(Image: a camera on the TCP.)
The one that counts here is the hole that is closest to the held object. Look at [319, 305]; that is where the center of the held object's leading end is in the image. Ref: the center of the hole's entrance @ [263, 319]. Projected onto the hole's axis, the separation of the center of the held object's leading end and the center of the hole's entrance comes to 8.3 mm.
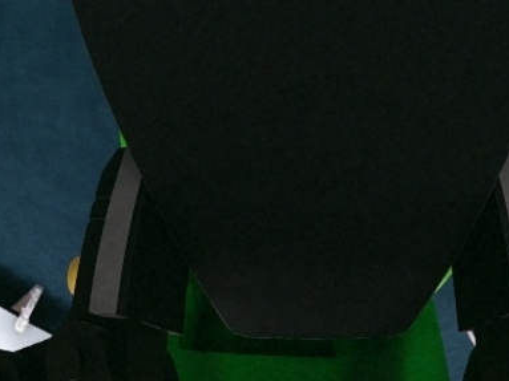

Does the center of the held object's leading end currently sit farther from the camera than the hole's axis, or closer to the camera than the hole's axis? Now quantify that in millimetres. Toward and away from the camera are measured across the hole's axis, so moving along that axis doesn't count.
4 mm farther
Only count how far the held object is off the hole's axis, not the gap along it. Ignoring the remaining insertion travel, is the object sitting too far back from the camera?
Yes.
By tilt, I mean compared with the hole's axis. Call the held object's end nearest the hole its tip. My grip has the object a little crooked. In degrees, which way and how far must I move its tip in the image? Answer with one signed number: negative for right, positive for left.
8°
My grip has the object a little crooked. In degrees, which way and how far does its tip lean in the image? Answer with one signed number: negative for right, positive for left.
-8°
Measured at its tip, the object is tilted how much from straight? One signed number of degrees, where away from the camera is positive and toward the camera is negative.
+5°
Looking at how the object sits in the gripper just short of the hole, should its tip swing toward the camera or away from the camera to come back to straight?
Its tip should swing 5° toward the camera.
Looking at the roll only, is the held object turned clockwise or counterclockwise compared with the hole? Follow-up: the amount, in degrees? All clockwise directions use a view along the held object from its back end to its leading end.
1° clockwise
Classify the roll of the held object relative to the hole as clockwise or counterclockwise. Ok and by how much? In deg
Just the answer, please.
1° clockwise
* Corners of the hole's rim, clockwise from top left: [187, 282], [343, 291], [348, 357], [176, 348]
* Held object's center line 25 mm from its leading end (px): [319, 263]
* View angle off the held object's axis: 25°
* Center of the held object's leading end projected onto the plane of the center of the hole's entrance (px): [315, 317]
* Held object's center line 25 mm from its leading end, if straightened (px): [332, 258]
